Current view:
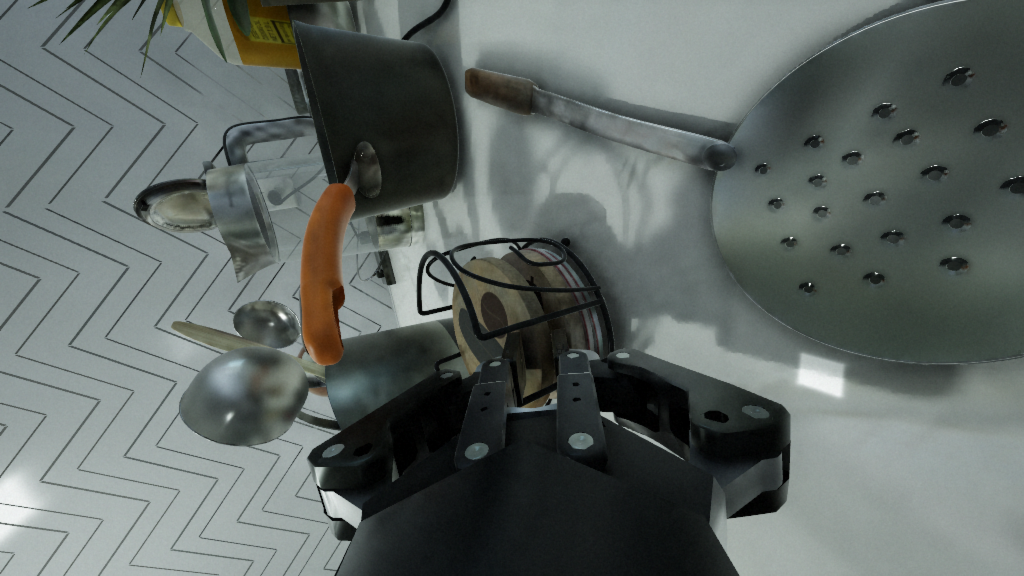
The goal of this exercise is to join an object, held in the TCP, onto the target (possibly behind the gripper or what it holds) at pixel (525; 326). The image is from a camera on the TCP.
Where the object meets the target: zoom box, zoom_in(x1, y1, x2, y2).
zoom_in(370, 190, 670, 490)
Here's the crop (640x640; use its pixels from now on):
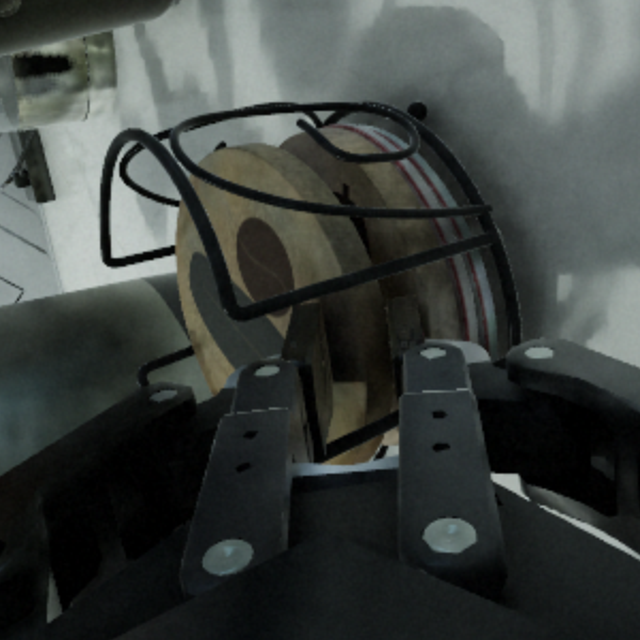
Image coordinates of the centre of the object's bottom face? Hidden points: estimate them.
[280, 309]
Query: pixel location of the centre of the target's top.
[332, 290]
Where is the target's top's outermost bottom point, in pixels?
[385, 448]
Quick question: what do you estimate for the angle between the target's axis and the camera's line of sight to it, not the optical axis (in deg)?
64°
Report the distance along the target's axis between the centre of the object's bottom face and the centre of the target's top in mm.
18.0 mm
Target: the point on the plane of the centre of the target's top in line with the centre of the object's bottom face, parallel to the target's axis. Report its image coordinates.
[332, 292]
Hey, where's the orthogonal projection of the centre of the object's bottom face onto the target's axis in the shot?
[280, 307]
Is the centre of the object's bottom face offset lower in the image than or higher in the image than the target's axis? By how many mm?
Lower, 0.6 mm
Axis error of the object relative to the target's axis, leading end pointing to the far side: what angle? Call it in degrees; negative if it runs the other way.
9
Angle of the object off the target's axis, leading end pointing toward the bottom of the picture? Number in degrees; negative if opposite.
0
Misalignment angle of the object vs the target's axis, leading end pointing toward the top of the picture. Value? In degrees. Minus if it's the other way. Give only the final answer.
0
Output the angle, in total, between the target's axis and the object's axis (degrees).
9°
